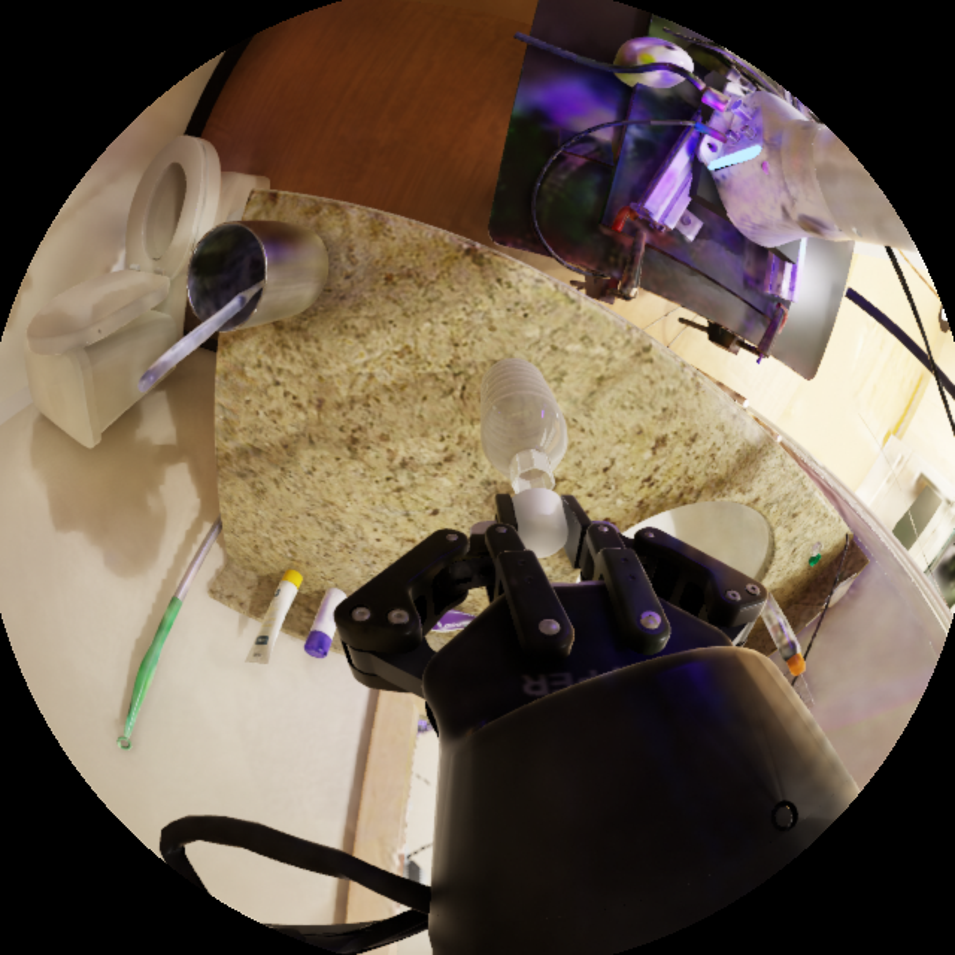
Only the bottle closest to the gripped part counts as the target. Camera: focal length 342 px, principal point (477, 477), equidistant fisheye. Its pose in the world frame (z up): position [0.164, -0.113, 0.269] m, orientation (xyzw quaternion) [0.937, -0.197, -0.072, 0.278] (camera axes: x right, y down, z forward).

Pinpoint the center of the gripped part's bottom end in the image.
(534, 508)
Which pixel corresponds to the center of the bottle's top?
(533, 484)
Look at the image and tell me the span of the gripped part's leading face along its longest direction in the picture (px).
57 px
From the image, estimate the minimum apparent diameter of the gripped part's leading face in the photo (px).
39 px
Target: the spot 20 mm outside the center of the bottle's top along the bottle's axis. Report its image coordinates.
(538, 508)
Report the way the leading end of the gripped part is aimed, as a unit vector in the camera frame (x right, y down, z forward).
[-0.01, -0.64, 0.76]
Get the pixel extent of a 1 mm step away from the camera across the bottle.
1.6
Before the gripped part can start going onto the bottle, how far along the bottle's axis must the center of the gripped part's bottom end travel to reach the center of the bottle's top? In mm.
14 mm
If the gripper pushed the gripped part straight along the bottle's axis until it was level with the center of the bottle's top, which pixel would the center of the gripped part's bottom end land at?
(531, 492)
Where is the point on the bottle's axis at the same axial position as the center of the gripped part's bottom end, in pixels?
(536, 500)
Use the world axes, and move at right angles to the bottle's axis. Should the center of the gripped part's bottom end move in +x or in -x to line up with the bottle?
+x
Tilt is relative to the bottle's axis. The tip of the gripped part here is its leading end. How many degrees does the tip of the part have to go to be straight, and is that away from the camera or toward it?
7°, away from the camera
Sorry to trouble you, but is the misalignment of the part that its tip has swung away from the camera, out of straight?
No
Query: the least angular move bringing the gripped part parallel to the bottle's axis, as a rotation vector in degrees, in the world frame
[-7, 1, 0]
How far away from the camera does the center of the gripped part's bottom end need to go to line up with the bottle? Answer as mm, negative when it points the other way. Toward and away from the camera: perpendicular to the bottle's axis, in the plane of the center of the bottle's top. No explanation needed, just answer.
-5
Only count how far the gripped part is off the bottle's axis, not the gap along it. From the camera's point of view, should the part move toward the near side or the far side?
Toward the near side.
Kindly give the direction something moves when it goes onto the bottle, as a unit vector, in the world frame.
[0.00, 0.00, -1.00]
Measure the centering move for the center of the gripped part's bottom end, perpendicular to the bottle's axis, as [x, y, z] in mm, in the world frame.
[2.6, 4.1, 0.0]
